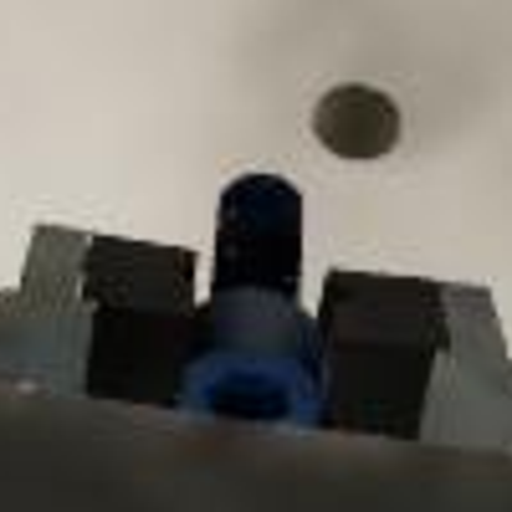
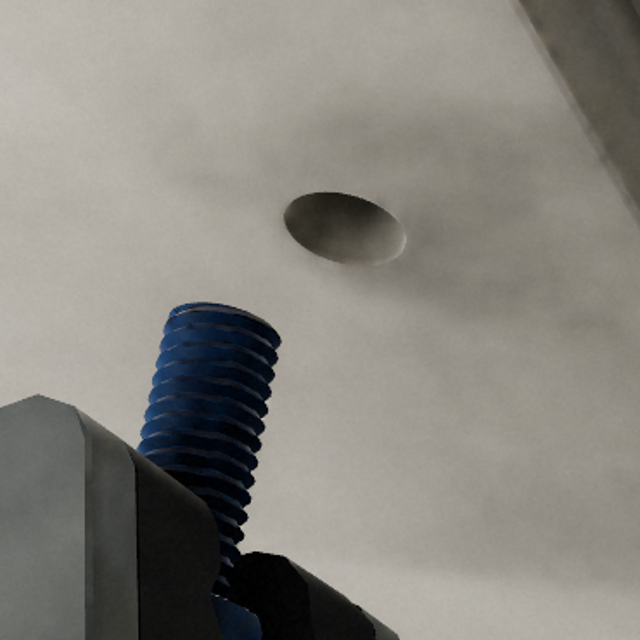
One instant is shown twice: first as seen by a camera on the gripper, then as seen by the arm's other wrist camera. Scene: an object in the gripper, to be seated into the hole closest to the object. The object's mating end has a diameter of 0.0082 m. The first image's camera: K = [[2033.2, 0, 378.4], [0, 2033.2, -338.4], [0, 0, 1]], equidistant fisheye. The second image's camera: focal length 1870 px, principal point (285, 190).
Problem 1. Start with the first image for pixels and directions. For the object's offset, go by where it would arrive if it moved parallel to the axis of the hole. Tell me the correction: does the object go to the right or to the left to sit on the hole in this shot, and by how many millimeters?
To the right, 7.0 millimeters
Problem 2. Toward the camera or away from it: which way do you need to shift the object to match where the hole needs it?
Toward
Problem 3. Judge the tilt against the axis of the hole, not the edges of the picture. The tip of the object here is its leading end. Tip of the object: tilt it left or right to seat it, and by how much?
Right by 7°
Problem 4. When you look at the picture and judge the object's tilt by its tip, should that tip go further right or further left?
The tip should go further right.
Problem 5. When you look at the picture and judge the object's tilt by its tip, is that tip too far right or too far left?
The tip is too far left.
